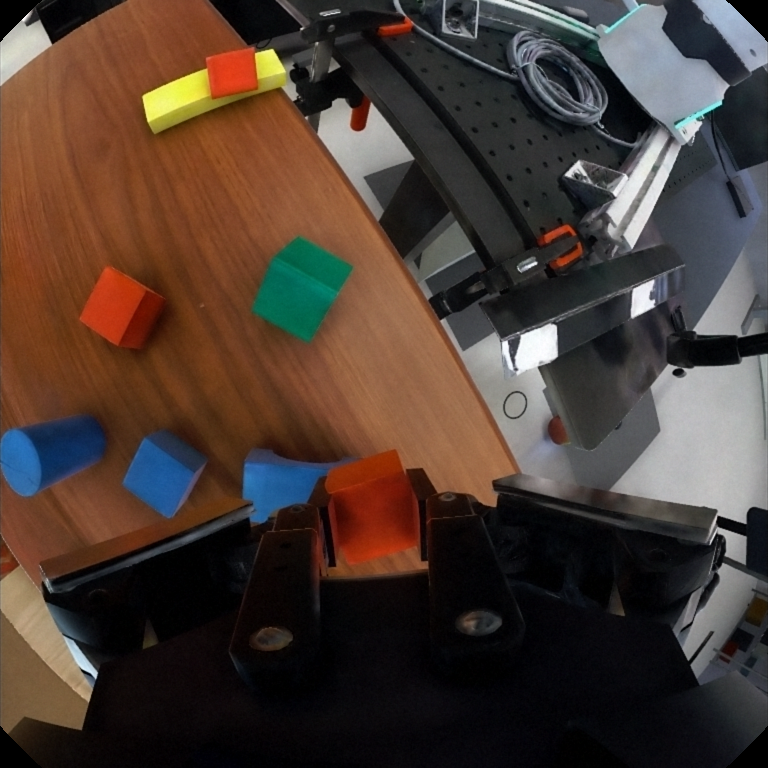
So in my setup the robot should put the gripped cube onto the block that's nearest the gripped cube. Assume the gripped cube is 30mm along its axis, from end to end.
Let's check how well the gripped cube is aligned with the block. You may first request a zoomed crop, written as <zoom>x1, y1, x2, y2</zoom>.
<zoom>140, 190, 570, 620</zoom>
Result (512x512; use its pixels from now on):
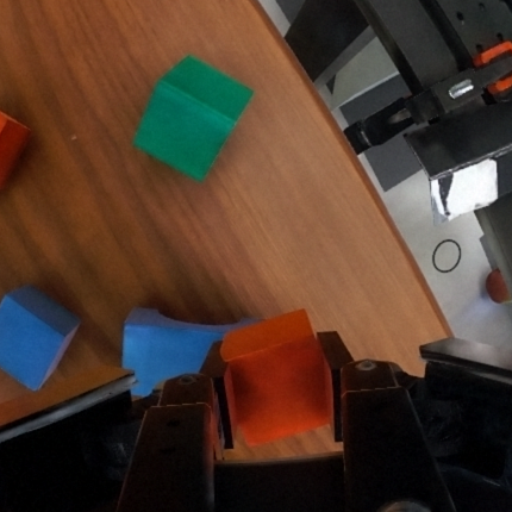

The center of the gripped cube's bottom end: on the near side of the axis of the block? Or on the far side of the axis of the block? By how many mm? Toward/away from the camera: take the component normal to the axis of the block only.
Near side, 0.1 mm

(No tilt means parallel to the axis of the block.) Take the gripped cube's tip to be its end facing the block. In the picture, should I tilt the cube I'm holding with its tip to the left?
Yes

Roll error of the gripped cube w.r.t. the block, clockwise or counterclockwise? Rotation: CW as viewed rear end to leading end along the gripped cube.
Counterclockwise

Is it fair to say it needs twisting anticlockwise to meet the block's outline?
No

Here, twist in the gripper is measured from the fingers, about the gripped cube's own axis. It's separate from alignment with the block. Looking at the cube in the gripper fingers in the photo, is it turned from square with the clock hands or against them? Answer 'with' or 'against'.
against

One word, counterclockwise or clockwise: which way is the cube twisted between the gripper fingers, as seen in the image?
counterclockwise

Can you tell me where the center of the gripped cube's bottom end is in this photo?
(277,357)

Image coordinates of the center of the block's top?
(200,367)

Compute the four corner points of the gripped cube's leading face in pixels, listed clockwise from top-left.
(224,332), (304,307), (328,380), (251,403)

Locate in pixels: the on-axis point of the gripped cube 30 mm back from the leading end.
(279,393)

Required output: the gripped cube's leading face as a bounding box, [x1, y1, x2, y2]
[224, 307, 328, 403]

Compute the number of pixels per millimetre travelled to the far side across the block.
2.5

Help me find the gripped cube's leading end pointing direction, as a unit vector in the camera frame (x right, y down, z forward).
[-0.04, -0.05, 1.00]

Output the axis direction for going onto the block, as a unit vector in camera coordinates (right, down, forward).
[-0.24, -0.03, 0.97]

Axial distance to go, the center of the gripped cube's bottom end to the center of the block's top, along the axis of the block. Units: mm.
16.2 mm

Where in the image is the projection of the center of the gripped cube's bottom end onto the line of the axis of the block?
(201,383)

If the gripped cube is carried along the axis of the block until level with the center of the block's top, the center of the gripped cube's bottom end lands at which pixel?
(268,344)
